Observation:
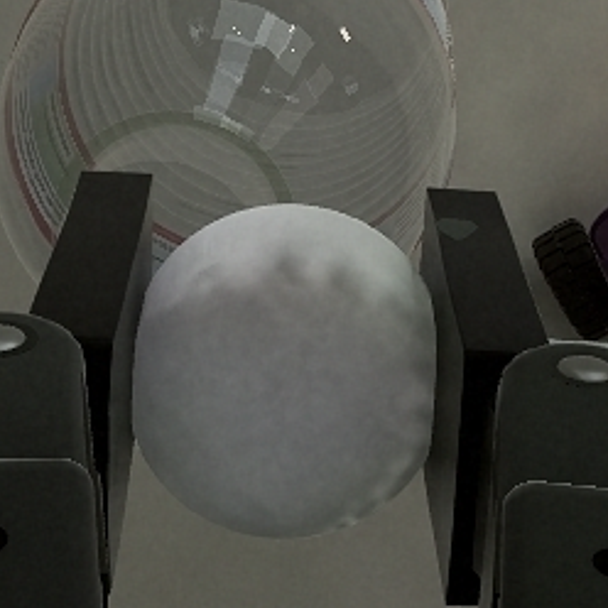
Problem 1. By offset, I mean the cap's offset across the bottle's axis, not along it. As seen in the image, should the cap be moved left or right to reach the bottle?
Left

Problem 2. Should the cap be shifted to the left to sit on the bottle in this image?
Yes

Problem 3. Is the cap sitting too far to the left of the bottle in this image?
No

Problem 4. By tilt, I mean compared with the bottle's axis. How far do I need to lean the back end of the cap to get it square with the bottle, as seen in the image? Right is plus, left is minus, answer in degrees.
-4°
